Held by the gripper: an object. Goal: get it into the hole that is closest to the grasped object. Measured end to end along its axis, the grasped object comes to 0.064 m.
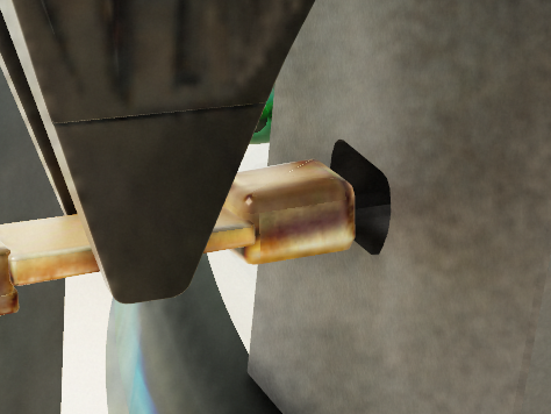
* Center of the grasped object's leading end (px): (340, 201)
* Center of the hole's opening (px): (358, 198)
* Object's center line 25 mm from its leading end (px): (191, 225)
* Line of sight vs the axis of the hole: 59°
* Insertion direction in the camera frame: [0.91, -0.09, 0.41]
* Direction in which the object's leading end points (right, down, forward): [0.93, -0.11, 0.34]
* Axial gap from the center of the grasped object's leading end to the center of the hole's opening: 3 mm
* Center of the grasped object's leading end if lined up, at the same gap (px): (339, 200)
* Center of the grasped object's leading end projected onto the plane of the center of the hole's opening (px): (358, 199)
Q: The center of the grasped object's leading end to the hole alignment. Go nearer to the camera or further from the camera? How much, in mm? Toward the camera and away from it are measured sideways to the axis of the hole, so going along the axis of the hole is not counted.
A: 0 mm
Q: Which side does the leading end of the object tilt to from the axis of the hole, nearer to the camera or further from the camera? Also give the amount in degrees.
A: Nearer, 5°
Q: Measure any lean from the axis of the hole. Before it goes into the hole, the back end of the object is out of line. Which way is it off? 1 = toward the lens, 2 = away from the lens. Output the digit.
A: 2
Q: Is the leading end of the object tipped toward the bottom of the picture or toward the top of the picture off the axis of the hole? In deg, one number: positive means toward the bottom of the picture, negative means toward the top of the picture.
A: -1
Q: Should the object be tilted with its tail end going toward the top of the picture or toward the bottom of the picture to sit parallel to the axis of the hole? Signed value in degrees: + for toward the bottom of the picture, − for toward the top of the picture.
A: -1
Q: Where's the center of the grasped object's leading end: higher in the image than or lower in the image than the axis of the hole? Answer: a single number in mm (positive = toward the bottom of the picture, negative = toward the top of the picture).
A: 0
